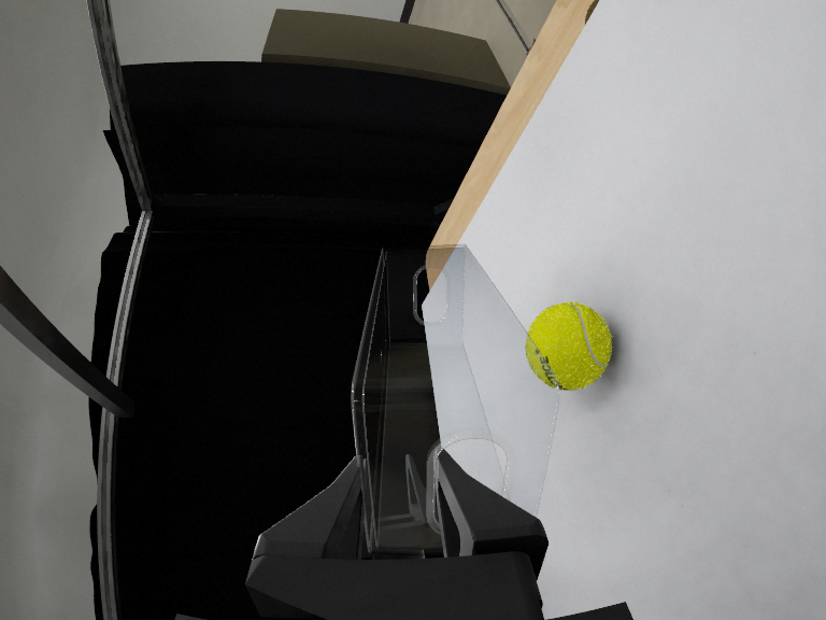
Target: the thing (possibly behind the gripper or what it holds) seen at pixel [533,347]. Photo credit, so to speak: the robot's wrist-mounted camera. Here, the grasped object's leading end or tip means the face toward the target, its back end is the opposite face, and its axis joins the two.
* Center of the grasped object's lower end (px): (489, 353)
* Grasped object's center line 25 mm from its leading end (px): (451, 354)
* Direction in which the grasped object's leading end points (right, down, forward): [1.00, -0.02, 0.02]
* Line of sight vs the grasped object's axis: 79°

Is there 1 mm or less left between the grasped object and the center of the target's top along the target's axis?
No
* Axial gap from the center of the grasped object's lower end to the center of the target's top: 41.1 mm
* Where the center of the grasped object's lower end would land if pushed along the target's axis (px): (541, 352)
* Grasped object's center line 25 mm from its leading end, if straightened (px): (453, 354)

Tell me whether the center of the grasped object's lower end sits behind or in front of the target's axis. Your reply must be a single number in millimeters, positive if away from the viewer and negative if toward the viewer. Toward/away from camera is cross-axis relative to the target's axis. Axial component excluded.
-10.5

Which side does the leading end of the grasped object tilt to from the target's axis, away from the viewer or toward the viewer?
Toward

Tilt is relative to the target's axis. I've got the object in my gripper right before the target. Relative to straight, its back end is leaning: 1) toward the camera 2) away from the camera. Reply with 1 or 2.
2
